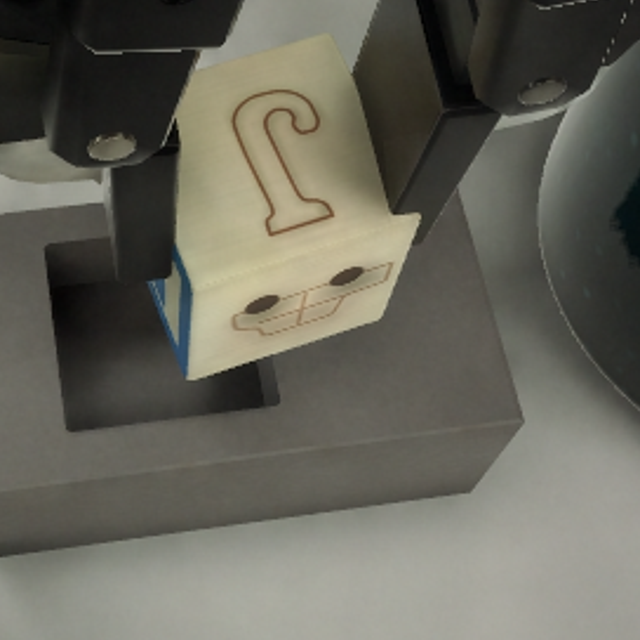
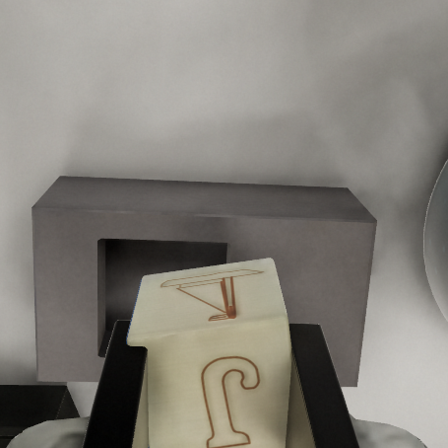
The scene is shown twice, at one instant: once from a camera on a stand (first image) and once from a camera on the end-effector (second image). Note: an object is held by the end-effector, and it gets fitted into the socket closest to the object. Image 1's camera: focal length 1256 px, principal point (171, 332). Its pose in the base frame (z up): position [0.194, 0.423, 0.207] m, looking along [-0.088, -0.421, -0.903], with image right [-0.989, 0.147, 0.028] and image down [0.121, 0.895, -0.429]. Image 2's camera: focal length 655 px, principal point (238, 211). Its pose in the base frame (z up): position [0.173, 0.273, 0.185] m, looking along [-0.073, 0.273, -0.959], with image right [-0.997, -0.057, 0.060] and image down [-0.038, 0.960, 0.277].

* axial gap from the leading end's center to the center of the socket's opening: 14.1 mm
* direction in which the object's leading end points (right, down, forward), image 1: [-0.01, 0.40, 0.91]
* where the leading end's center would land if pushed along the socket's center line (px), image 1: (240, 307)
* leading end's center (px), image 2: (216, 324)
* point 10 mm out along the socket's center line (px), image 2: (161, 318)

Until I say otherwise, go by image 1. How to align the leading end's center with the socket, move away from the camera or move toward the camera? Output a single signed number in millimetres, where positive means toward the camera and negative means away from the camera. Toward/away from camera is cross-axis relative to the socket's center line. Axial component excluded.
4.1

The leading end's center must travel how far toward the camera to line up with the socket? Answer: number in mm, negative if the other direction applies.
4.1
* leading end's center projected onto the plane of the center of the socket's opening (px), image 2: (214, 299)

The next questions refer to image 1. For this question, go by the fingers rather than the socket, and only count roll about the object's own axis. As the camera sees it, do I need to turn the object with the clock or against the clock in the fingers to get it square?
with
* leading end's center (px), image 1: (248, 263)

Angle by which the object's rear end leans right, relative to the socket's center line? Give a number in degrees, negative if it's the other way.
-1

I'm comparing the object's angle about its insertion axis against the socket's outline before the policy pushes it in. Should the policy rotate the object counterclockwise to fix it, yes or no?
No.

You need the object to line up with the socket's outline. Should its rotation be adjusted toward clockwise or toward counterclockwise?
It should be adjusted toward clockwise.
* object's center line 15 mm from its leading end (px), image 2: (217, 357)
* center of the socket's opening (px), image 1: (159, 322)

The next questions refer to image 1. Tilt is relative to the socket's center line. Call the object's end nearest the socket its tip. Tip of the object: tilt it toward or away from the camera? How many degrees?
Toward, 2°

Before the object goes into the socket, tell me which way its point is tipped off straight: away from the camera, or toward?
Away

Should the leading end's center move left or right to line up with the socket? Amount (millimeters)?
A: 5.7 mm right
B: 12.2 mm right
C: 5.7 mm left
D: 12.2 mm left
D

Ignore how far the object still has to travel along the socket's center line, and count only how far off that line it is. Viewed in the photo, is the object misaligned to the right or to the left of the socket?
Right
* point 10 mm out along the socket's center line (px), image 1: (160, 292)

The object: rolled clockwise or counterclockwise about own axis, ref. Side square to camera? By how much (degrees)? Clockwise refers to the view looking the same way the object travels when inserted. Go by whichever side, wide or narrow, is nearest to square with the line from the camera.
29° counterclockwise
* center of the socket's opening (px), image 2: (163, 301)
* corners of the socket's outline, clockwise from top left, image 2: (97, 238), (231, 242), (224, 360), (97, 357)
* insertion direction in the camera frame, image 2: [-0.06, -0.28, 0.96]
